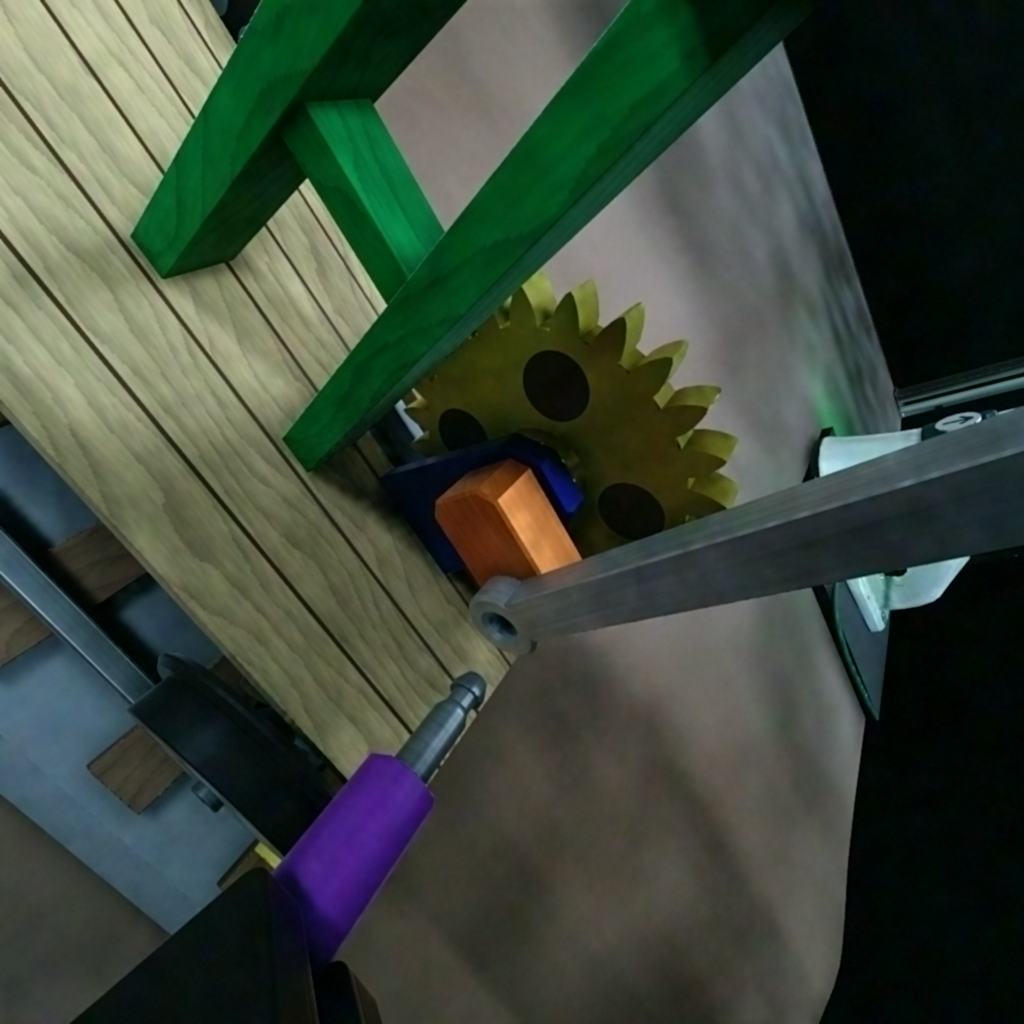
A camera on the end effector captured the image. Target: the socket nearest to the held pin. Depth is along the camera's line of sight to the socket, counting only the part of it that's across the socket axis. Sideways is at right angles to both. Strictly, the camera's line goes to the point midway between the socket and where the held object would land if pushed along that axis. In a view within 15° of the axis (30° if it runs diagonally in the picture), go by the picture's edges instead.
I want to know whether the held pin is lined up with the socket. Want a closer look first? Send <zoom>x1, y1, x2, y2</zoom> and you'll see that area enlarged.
<zoom>300, 550, 650, 900</zoom>
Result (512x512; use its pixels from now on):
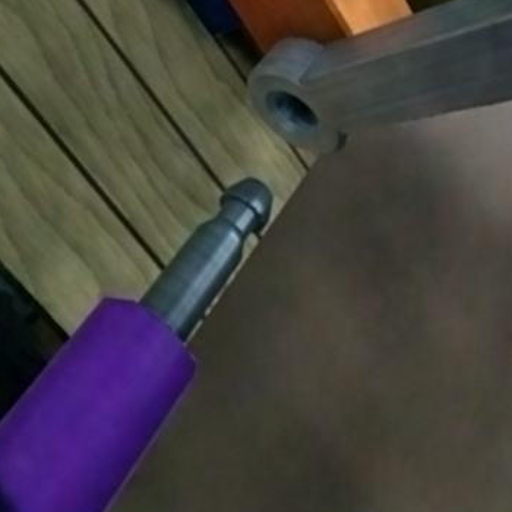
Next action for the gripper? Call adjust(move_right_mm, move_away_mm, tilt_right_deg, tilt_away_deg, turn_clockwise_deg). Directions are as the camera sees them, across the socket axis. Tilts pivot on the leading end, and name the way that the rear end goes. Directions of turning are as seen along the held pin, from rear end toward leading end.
adjust(-2.3, 1.1, 0, 7, 0)
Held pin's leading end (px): [258, 190]
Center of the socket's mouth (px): [292, 114]
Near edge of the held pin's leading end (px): [266, 180]
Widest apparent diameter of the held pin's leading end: 46 px
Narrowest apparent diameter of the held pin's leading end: 24 px
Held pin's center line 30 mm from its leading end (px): [73, 440]
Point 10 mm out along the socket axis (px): [246, 174]
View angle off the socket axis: 61°
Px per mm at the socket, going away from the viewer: 3.9
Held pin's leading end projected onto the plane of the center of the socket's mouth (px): [309, 122]
